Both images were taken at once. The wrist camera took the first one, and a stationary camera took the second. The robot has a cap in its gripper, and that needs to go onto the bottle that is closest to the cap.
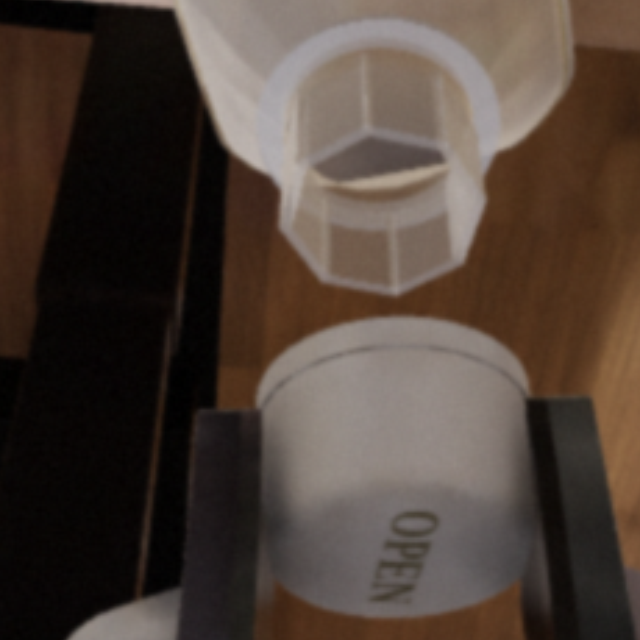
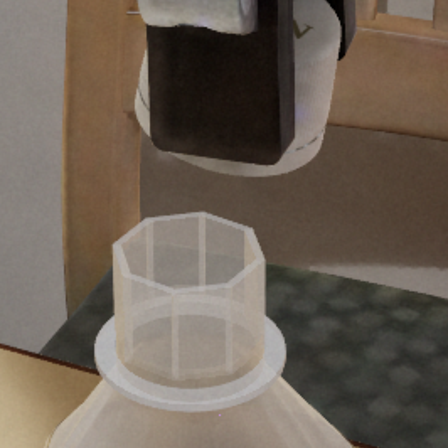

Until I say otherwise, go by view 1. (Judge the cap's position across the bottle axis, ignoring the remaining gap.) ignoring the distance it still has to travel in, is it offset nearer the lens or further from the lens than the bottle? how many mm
further from the lens, 7.0 mm

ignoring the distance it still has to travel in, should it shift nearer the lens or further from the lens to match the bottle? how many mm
nearer the lens, 7.0 mm

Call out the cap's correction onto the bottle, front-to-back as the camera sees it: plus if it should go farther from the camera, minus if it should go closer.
-7.0 mm

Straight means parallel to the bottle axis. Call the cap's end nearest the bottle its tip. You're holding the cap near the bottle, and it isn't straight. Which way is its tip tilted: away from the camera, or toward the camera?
toward
